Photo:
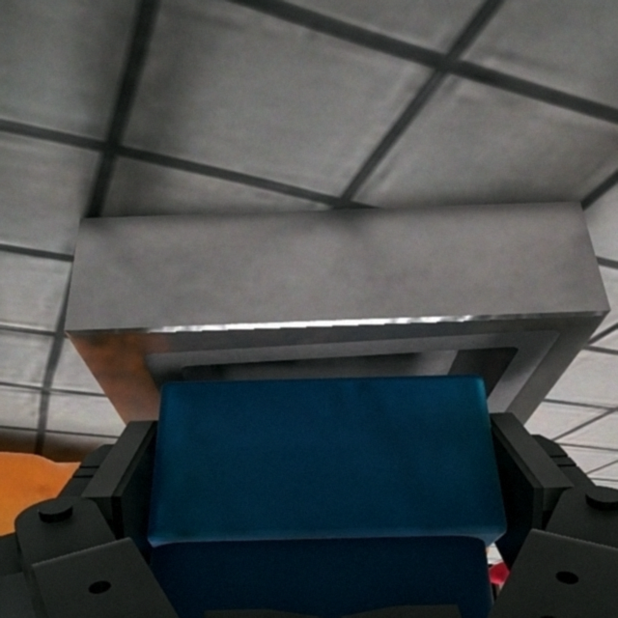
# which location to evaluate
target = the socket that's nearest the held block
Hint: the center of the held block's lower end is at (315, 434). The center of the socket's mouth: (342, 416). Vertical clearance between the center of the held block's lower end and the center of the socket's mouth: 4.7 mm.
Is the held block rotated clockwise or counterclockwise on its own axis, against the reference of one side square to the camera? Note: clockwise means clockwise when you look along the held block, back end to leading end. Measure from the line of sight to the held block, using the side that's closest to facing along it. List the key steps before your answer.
Across its leading end, its midline runs from (179, 435) to (450, 434)
Square to the camera, that would run from (180, 438) to (451, 431)
So it's rolled about 3° clockwise
Answer: Clockwise
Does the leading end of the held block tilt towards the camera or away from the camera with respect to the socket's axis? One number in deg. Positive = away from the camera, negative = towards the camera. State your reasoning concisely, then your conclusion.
Leading end at (315, 434)
30 mm back along its center line: (319, 563)
If it were straight, that would be at (322, 564)
The difference has a component of 0.8 px towards the camera
At about 0.8 px/mm, that's 0.8 / 0.8 = 1.0 mm
Its back end leans asin(1.0 / 30) = 2° that way, so its leading end points away from the camera
Answer: 2
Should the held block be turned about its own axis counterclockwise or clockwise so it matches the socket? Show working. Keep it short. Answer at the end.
Across its leading end, its midline runs from (179, 435) to (450, 434)
Matched to the socket, that would run from (180, 437) to (451, 432)
So it's rolled about 2° clockwise
Answer: Counterclockwise
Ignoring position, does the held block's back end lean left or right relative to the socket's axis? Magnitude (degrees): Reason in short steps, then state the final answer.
Leading end at (315, 434)
30 mm back along its center line: (319, 563)
If it were straight, that would be at (322, 564)
The difference has a component of 2.7 px left
At about 4.53 px/mm, that's 2.7 / 4.53 = 0.6 mm
Its back end leans asin(0.6 / 30) = 1° that way, so its leading end points right
Answer: 1° left
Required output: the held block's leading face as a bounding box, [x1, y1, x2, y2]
[158, 372, 483, 480]
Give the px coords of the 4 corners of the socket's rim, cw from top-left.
(176, 360), (519, 347), (456, 455), (217, 465)
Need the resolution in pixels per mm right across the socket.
4.1
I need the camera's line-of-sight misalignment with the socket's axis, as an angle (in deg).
69
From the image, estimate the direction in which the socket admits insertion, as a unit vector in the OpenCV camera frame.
[-0.04, -0.87, 0.49]
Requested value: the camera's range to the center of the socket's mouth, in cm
17.8 cm
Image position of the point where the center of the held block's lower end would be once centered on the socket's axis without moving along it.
(343, 434)
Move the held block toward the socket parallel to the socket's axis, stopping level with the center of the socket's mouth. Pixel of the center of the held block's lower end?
(315, 416)
